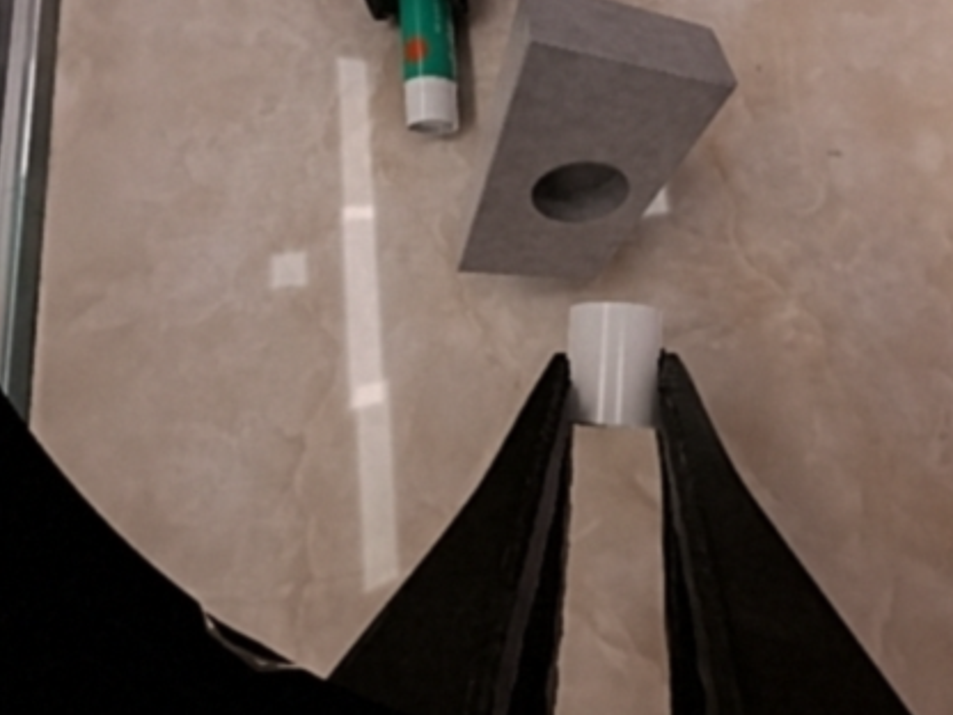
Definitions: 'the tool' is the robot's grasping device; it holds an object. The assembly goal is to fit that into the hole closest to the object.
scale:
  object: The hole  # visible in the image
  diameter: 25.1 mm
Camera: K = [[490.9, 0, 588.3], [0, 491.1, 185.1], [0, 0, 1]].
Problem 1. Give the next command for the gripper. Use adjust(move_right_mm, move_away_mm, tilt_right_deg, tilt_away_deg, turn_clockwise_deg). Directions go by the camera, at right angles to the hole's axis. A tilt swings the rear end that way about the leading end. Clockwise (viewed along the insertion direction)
adjust(-3.9, 0.2, 11, -14, 0)
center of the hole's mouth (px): [580, 194]
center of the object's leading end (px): [615, 311]
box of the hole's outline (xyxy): [531, 161, 629, 222]
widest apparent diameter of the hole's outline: 99 px
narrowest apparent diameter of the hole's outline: 60 px
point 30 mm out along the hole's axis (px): [596, 303]
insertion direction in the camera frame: [-0.12, -0.78, 0.62]
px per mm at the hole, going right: 3.9
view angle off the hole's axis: 53 degrees
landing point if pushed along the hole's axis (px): [596, 191]
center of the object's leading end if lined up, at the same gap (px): [597, 314]
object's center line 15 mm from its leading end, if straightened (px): [627, 383]
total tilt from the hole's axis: 18 degrees
